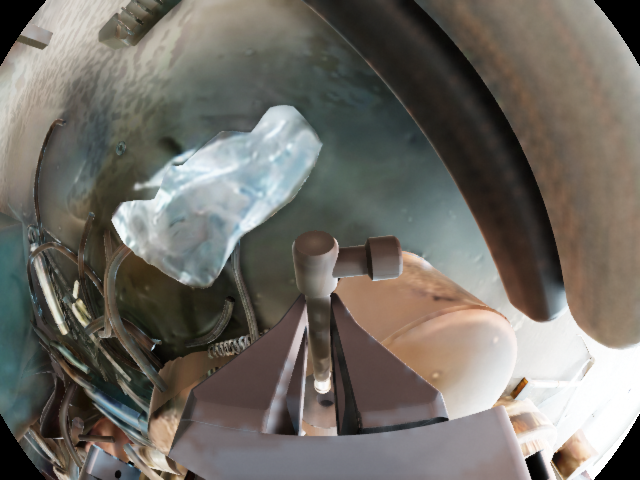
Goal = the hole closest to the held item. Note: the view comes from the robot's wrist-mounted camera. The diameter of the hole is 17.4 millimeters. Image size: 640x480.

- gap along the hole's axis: 25 mm
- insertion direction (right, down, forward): [0.02, 0.86, 0.51]
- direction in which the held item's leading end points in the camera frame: [0.03, 0.78, 0.63]
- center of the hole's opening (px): (326,398)
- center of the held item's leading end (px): (322,386)
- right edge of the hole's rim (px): (336,398)
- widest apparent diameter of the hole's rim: 19 px
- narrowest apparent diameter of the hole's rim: 17 px
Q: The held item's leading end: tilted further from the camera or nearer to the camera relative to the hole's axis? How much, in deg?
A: 9° further
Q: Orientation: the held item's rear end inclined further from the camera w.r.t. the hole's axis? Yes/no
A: no
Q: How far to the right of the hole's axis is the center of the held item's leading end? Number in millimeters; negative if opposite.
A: -3
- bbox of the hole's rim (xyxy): [316, 389, 336, 406]
